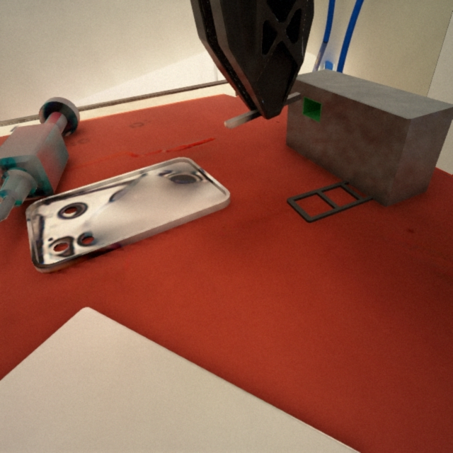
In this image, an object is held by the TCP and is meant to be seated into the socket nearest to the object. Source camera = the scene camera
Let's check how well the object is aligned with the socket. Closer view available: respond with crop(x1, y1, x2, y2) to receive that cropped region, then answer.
crop(200, 40, 330, 170)
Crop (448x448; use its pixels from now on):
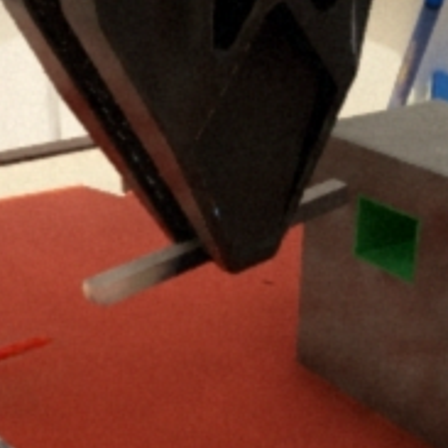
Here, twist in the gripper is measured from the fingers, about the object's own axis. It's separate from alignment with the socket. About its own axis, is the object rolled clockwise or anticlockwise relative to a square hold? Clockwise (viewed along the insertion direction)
Anticlockwise
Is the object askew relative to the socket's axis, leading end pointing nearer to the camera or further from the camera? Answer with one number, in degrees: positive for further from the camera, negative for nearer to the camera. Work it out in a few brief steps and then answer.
If it were straight, the object would be seen about 55° from end-on
It's seen about 59° from end-on
Its back end leans 59 - 55 = 4° further from the camera, so its leading end points nearer to the camera
Final answer: -4
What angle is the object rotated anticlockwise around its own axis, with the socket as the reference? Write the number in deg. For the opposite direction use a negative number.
+13
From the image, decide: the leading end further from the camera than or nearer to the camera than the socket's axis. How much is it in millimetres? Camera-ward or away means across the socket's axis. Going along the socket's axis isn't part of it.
2.0 mm further
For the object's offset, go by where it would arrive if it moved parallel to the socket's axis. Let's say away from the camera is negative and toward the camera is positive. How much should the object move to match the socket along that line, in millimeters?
+2.0 mm
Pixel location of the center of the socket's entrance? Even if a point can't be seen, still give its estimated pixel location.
(385, 238)
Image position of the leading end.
(346, 187)
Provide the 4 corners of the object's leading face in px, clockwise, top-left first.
(333, 178), (357, 179), (360, 197), (336, 196)
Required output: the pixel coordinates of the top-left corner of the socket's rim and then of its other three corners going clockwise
(360, 197), (417, 220), (411, 280), (355, 254)
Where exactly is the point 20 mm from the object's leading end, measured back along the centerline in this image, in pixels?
(184, 254)
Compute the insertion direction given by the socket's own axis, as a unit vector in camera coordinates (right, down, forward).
[0.90, -0.31, 0.31]
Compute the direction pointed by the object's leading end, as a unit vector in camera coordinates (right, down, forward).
[0.88, -0.42, 0.20]
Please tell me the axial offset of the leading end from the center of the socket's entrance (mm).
2.5
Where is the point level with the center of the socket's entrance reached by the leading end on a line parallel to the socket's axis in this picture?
(366, 183)
